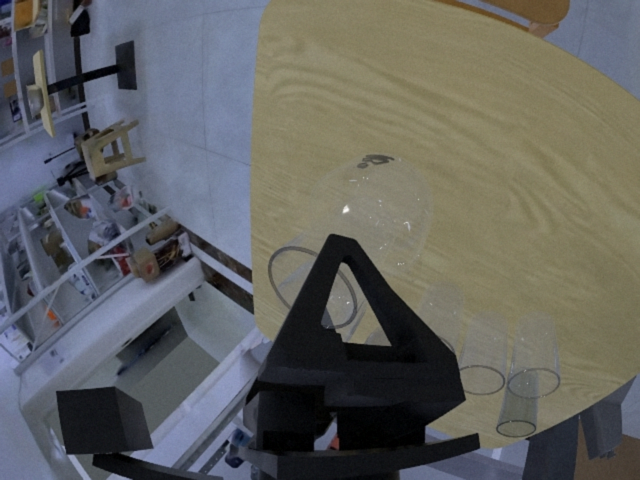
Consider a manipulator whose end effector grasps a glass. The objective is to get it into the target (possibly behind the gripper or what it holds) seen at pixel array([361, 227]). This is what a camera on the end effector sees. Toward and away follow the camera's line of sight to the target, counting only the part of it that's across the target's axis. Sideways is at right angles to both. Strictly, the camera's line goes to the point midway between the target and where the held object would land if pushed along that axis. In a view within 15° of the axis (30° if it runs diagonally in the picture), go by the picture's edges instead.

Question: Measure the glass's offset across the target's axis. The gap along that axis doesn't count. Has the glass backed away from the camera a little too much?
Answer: No
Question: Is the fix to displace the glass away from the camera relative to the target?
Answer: Yes
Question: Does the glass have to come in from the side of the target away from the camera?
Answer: No
